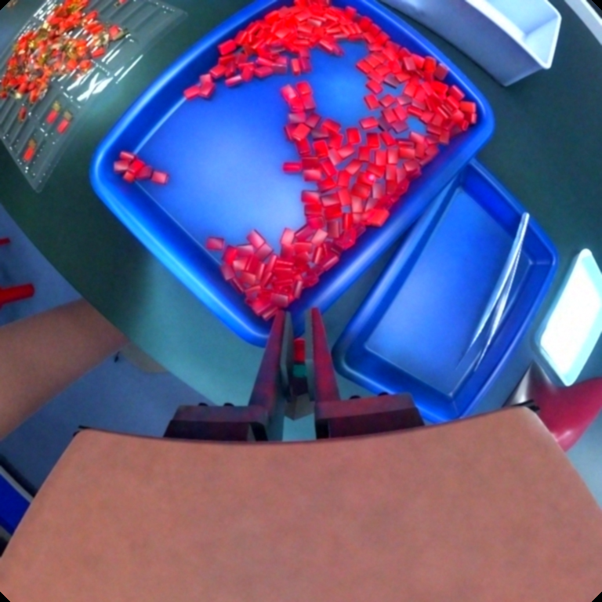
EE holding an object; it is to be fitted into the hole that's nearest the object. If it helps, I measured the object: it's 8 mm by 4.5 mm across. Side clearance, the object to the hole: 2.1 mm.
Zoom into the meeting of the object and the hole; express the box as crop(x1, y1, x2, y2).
crop(270, 320, 370, 420)
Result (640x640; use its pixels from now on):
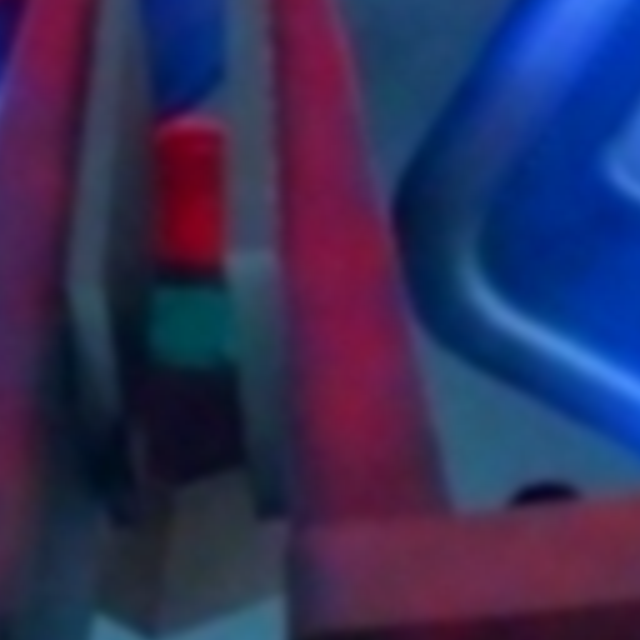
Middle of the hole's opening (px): (179,325)
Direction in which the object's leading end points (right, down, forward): [-0.10, 0.94, 0.32]
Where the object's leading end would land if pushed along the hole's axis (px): (184,324)
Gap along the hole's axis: 8.5 mm
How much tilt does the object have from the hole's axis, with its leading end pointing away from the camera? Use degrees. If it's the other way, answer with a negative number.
-9
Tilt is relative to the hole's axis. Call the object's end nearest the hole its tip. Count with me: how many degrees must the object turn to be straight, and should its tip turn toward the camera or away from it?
9 degrees, away from the camera.
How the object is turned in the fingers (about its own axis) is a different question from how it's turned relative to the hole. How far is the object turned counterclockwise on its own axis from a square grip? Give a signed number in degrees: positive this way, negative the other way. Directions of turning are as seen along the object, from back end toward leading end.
0
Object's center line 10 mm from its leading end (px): (206,145)
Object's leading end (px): (194,250)
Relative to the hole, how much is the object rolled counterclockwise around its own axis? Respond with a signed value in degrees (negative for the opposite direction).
-2
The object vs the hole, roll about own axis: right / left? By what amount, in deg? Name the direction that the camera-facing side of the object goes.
2° left
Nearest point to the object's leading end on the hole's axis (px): (189,251)
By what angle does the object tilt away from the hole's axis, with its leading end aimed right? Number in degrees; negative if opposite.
1
